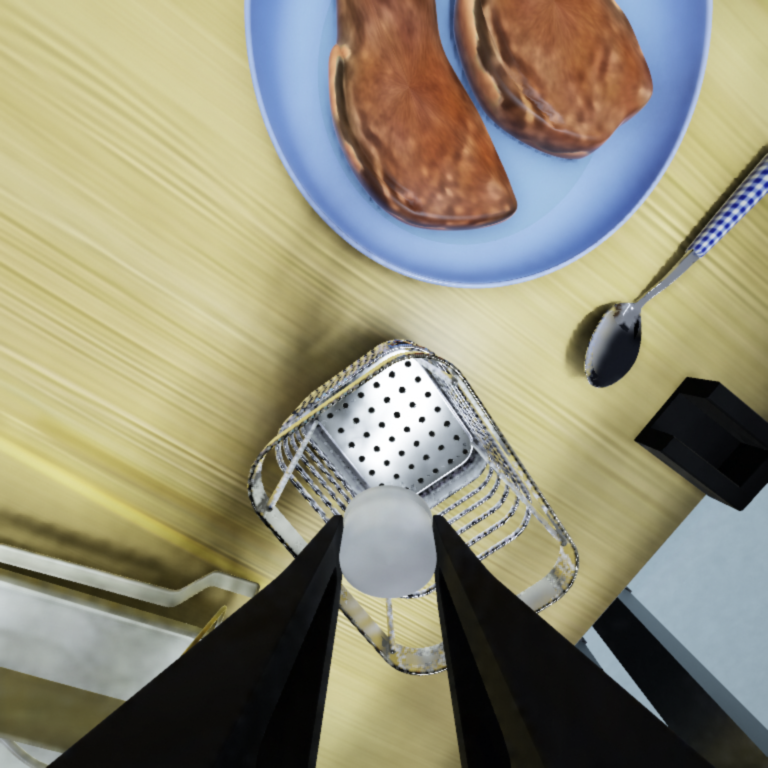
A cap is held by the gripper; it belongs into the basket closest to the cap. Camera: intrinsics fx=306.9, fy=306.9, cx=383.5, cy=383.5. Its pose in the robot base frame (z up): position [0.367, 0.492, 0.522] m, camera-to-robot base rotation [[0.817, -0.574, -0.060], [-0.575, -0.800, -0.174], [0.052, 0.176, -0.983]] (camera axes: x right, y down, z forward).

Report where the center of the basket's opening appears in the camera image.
(409, 482)
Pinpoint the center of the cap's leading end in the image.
(388, 521)
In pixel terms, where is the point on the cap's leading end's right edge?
(432, 515)
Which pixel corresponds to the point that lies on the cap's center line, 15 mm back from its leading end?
(387, 557)
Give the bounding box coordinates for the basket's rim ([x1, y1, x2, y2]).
[262, 332, 541, 608]
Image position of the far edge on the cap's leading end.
(395, 554)
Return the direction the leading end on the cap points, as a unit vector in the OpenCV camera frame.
[0.02, -0.33, 0.94]
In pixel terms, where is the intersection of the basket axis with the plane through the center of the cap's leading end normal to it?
(416, 509)
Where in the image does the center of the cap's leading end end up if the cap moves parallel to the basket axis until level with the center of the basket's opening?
(385, 492)
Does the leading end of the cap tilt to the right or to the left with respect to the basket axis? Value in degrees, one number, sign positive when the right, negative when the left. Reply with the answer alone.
+5
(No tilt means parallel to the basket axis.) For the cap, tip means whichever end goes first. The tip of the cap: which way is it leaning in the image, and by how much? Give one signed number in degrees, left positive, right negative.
-5°
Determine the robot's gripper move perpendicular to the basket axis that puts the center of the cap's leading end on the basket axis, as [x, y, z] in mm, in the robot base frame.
[10.7, -2.3, 0.0]
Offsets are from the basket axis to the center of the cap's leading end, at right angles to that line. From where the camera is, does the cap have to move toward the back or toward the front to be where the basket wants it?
front
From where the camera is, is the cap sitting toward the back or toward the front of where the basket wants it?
back
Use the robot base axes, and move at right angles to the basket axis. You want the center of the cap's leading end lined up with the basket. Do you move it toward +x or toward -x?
+x
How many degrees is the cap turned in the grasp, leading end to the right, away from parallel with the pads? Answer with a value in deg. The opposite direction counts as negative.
0
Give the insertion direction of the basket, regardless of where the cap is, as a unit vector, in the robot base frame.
[0.00, 0.00, -1.00]
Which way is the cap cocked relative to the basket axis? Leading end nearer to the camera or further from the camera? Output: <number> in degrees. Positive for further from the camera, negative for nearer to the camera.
-8
